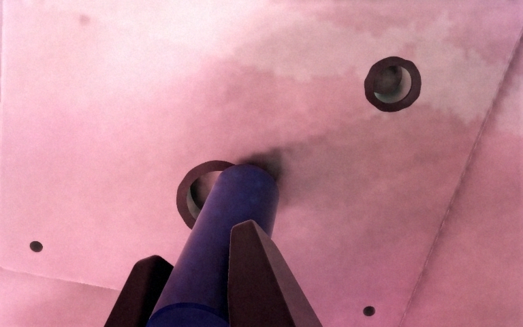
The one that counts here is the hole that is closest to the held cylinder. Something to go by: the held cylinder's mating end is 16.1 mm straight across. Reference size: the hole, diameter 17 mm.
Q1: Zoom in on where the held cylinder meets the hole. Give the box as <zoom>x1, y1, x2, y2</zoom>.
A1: <zoom>100, 7, 420, 327</zoom>
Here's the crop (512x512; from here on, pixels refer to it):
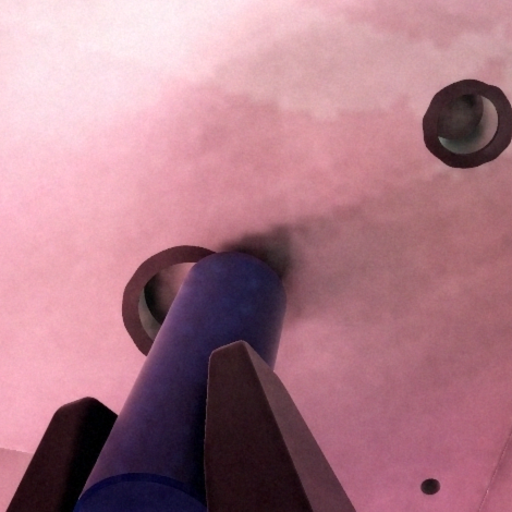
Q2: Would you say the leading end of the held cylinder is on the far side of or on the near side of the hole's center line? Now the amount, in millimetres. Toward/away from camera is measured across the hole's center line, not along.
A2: Near side, 4.9 mm
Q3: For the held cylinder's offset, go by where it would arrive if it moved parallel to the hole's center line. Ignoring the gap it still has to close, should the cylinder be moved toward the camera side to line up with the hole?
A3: No
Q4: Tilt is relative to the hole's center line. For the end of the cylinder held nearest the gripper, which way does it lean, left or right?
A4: left
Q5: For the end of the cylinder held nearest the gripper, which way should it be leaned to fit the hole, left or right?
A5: right
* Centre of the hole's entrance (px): (192, 312)
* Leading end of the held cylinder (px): (234, 298)
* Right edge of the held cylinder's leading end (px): (286, 308)
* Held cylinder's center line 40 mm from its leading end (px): (172, 475)
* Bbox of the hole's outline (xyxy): [137, 262, 247, 360]
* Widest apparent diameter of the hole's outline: 111 px
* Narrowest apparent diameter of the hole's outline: 98 px
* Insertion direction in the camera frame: [0.01, -0.38, 0.92]
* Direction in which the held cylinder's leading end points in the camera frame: [0.14, -0.41, 0.90]
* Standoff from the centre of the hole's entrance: 3.1 mm
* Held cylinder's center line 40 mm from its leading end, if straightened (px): (220, 468)
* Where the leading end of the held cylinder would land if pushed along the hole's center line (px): (234, 289)
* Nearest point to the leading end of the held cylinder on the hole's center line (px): (190, 322)
